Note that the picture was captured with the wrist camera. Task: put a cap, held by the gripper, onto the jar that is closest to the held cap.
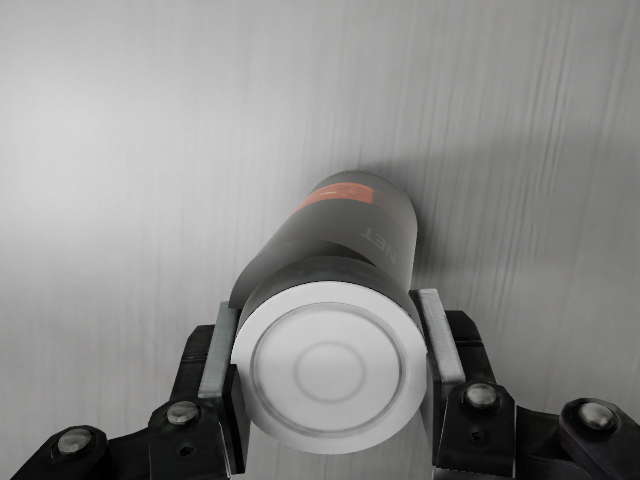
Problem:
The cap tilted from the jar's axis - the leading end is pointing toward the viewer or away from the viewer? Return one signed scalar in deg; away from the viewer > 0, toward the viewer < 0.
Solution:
-3

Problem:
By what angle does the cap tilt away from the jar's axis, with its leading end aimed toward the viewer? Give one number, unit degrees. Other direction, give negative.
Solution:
+3

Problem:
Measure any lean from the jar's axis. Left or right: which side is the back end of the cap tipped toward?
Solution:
Right

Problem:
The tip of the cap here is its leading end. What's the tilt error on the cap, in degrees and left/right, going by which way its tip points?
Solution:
10° left

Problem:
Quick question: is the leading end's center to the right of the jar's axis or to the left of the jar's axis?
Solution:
Right

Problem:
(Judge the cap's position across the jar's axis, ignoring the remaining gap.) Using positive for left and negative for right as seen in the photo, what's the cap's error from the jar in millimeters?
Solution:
-4.5 mm

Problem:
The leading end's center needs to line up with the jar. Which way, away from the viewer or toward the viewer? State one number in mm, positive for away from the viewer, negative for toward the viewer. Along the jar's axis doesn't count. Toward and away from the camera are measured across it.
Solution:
-0.2
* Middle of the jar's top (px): (313, 326)
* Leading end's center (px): (329, 341)
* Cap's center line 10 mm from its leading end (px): (329, 365)
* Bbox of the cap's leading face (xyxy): [238, 256, 422, 417]
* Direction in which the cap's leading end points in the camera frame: [0.01, -0.38, 0.93]
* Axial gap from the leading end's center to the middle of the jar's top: 3.8 mm
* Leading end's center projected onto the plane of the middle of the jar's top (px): (332, 334)
